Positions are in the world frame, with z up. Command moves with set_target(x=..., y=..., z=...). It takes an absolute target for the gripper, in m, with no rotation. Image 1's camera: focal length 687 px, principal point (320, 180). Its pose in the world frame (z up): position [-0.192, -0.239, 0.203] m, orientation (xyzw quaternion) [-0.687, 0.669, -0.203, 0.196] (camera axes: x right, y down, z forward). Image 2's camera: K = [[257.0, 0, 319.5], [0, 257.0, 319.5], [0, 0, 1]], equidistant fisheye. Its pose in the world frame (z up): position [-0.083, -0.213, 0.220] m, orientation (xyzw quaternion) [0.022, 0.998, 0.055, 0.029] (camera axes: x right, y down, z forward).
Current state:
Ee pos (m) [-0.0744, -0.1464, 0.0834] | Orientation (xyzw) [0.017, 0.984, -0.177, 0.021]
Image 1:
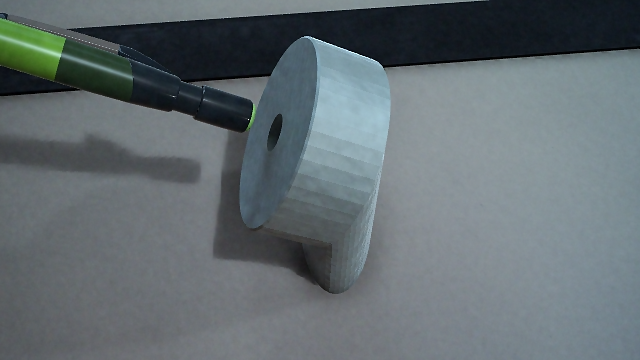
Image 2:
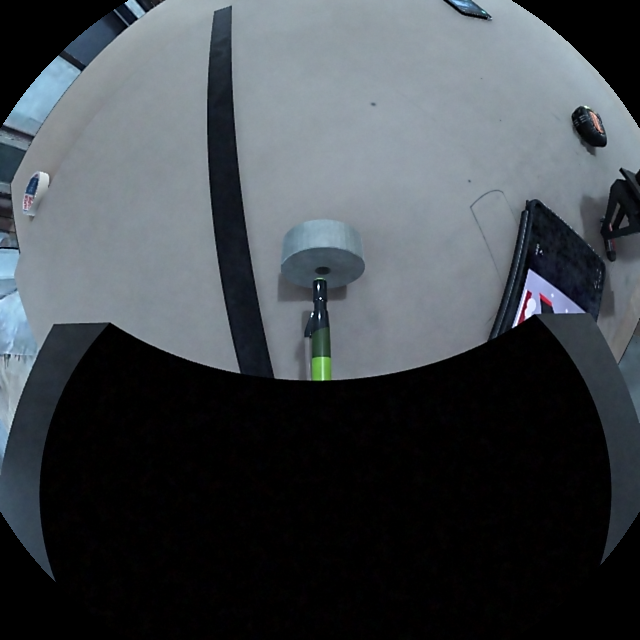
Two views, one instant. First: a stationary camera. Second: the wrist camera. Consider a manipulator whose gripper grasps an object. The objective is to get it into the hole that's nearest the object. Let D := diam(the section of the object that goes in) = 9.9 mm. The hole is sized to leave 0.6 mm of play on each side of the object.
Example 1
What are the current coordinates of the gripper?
[-0.0744, -0.1464, 0.0834]
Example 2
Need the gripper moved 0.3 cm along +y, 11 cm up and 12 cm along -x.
set_target(x=-0.1944, y=-0.1434, z=0.1934)
